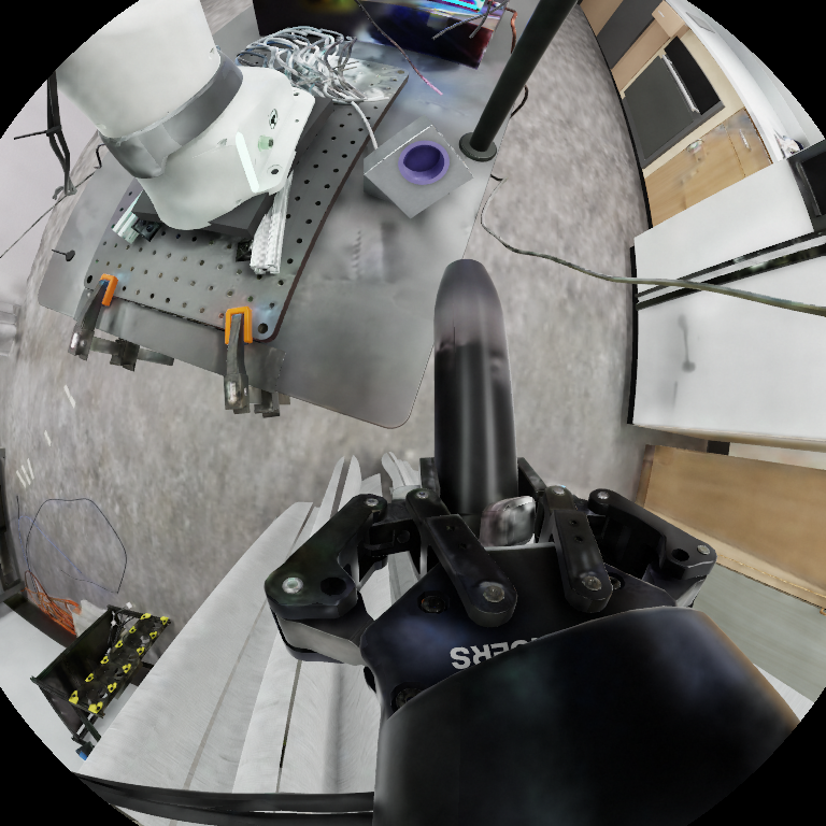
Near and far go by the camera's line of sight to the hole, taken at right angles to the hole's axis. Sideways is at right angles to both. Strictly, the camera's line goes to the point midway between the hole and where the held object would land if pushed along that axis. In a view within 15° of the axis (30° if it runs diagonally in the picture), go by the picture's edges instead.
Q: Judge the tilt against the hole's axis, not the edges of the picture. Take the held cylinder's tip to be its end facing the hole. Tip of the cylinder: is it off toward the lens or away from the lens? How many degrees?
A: Toward the lens, 8°
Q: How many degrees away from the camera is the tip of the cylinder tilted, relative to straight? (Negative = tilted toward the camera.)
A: -8°
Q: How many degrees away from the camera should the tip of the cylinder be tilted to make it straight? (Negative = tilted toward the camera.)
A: 8°
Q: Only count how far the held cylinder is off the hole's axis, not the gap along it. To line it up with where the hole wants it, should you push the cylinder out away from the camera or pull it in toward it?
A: Pull in
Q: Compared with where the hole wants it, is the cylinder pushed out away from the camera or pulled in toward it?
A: Pushed out
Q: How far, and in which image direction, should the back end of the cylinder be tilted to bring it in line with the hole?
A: 10° to the right
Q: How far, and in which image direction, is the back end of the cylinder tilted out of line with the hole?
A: 10° to the left
